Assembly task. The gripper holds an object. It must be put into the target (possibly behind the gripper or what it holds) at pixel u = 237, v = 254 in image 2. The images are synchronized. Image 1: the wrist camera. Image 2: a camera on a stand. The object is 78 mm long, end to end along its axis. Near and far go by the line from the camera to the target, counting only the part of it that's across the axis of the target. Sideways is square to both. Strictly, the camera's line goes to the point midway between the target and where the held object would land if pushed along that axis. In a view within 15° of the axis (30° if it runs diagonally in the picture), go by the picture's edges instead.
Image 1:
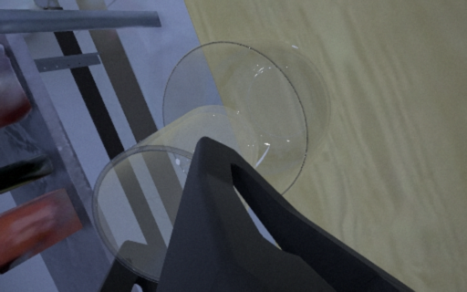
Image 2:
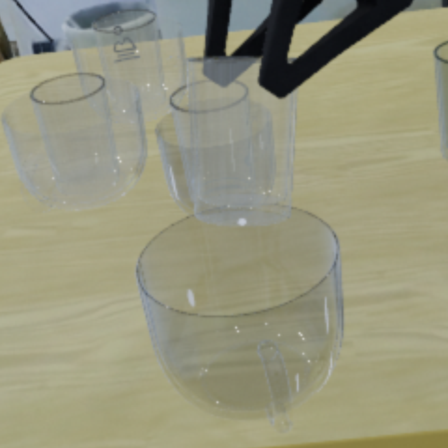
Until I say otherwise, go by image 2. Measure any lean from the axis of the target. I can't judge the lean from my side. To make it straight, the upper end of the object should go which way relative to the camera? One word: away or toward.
toward
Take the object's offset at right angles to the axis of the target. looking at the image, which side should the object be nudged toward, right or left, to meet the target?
left
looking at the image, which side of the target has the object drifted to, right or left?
right
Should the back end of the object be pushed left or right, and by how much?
Left, 8°
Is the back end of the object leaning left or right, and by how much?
Right, 8°
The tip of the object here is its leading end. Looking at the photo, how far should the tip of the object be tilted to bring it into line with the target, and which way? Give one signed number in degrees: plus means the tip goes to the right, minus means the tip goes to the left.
8°
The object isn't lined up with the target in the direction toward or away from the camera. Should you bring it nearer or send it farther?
Nearer
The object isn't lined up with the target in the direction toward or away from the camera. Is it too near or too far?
Too far
